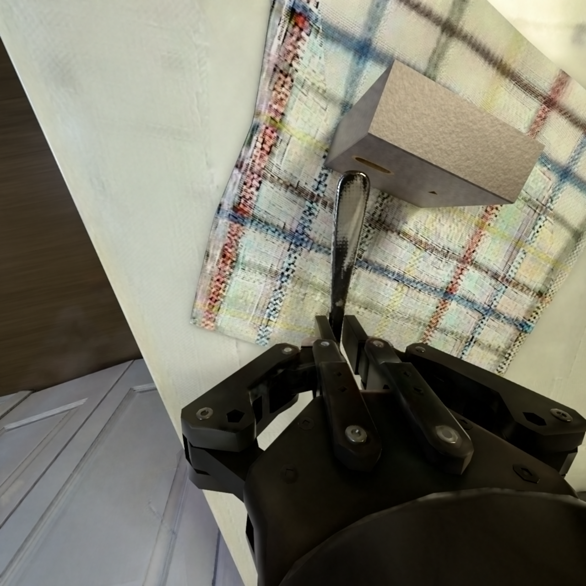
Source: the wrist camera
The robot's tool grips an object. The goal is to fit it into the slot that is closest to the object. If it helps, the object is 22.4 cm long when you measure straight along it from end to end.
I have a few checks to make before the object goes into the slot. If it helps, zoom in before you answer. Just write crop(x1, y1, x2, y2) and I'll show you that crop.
crop(250, 130, 430, 310)
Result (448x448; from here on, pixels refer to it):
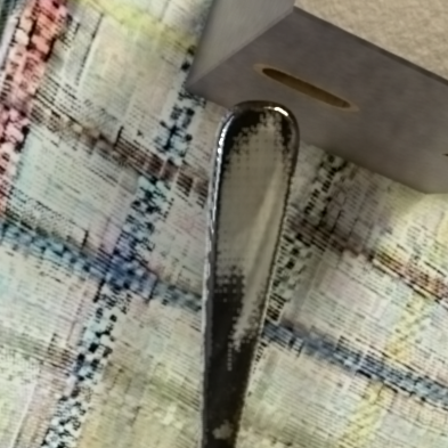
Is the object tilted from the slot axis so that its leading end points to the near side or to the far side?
Near side
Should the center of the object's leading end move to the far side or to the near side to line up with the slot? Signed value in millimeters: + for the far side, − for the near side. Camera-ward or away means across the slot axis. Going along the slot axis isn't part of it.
-2
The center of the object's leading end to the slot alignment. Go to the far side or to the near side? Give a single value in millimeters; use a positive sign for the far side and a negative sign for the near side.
-2
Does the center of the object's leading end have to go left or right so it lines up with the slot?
Right
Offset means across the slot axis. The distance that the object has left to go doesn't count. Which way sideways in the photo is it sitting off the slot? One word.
left
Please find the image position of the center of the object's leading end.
(262, 100)
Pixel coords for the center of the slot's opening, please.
(306, 88)
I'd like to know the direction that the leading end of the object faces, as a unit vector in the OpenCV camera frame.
[0.06, -0.93, -0.37]
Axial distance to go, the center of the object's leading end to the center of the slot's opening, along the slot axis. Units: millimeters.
4 mm
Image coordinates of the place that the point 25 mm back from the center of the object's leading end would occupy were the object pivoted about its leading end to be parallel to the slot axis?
(219, 216)
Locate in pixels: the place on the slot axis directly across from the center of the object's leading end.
(298, 108)
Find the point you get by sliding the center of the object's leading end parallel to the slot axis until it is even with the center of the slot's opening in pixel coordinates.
(270, 80)
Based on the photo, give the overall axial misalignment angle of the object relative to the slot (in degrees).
17.3
